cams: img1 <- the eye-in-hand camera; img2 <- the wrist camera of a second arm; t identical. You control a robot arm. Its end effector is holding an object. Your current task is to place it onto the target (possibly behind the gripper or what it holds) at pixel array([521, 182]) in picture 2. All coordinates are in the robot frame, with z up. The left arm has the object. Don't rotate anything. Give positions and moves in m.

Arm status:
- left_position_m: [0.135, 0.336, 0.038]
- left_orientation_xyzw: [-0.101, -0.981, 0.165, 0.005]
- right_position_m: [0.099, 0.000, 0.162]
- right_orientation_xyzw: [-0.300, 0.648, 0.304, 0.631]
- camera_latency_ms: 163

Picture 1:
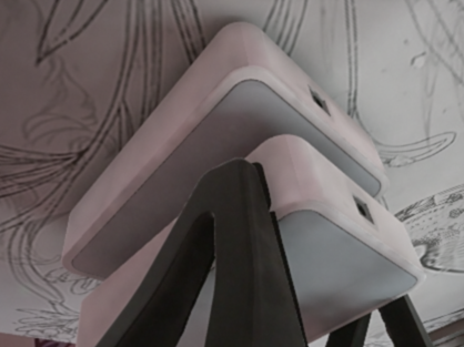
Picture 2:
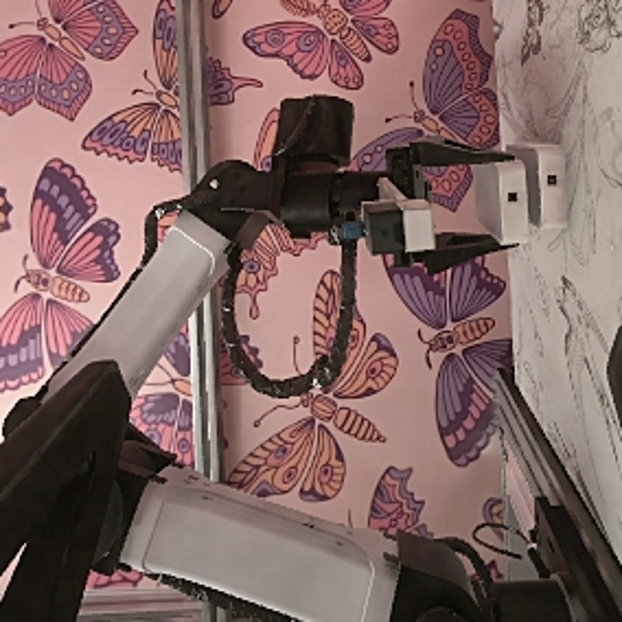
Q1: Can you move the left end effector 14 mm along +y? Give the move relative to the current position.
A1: [0.000, 0.014, 0.000]
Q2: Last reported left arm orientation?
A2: [-0.101, -0.981, 0.165, 0.005]
